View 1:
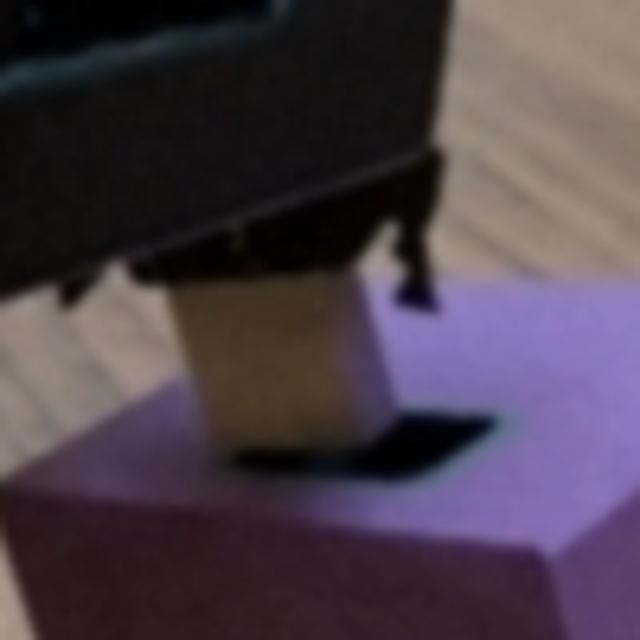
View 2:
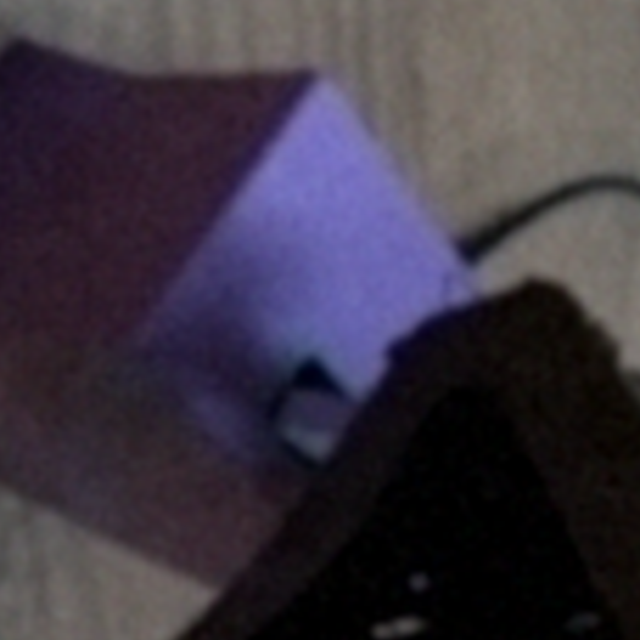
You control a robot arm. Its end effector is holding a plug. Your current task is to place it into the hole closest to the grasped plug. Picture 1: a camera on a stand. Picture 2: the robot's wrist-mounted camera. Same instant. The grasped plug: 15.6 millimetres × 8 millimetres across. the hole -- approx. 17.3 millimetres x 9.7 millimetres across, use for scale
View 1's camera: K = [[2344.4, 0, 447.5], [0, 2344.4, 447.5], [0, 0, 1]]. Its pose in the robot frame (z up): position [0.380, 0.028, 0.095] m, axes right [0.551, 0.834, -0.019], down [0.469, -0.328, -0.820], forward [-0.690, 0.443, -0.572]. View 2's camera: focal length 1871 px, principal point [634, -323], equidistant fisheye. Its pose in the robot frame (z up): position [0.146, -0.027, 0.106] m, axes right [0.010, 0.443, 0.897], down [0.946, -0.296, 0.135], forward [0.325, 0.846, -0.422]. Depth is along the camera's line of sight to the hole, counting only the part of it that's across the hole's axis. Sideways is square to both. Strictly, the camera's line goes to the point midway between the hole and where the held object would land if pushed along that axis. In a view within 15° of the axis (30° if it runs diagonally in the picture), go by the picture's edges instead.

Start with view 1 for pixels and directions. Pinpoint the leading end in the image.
[305, 432]
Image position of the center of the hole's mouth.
[361, 442]
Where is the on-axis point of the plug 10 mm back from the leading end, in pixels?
[261, 282]
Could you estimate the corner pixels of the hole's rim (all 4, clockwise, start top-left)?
[214, 467], [315, 404], [514, 417], [413, 485]
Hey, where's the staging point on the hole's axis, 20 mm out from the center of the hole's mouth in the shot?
[273, 136]
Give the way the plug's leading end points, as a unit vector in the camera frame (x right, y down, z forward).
[0.25, 0.91, 0.34]
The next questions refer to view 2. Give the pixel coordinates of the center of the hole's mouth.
[331, 434]
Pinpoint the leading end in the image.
[319, 434]
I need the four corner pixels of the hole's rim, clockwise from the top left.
[309, 345], [395, 446], [353, 519], [263, 420]
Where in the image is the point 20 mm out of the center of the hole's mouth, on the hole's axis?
[481, 454]
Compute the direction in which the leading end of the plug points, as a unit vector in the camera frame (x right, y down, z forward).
[-0.82, 0.16, 0.55]
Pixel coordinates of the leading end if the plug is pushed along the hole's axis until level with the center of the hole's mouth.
[309, 433]
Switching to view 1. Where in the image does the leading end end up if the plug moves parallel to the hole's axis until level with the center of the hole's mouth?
[311, 452]
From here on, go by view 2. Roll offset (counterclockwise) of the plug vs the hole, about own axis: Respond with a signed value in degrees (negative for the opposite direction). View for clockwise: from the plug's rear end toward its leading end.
11
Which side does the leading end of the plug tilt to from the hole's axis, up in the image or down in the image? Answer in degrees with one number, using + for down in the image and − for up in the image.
0
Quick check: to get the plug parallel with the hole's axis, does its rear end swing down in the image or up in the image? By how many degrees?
0 degrees
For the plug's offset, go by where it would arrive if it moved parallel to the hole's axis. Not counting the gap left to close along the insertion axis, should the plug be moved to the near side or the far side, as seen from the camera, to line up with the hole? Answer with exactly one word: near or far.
far
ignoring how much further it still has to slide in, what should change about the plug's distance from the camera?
make it farther
